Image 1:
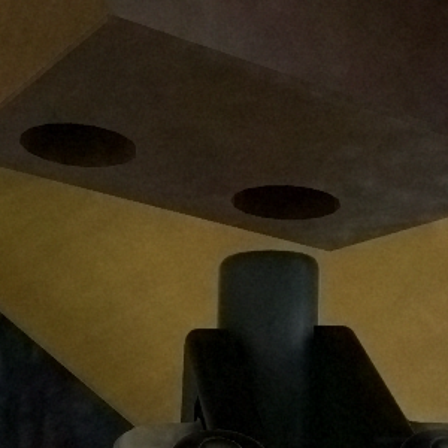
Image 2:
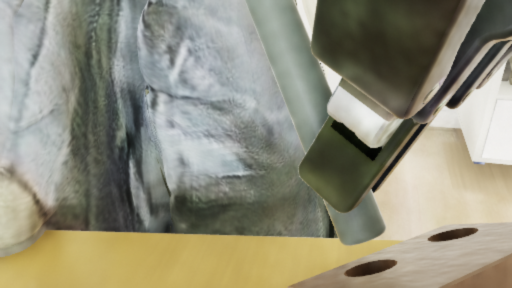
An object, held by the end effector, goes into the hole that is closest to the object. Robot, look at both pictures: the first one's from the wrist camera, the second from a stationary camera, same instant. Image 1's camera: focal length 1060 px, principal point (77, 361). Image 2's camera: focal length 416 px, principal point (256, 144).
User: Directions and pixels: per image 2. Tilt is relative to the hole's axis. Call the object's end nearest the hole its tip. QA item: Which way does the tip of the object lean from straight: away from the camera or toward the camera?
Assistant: The tip leans 2° away from the camera.

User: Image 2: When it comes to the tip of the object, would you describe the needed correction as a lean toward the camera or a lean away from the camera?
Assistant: Toward

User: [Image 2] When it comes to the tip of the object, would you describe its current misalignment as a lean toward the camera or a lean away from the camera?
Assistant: Away

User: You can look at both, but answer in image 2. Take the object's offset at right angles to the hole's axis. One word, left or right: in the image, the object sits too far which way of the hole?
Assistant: right

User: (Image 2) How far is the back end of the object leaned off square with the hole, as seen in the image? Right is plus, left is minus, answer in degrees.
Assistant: -5°

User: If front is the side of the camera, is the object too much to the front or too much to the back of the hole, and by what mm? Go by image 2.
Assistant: Too much to the back, 1.7 mm.

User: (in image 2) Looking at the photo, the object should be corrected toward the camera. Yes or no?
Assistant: Yes

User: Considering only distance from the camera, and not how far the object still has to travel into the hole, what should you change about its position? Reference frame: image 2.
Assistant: Move it closer to the camera
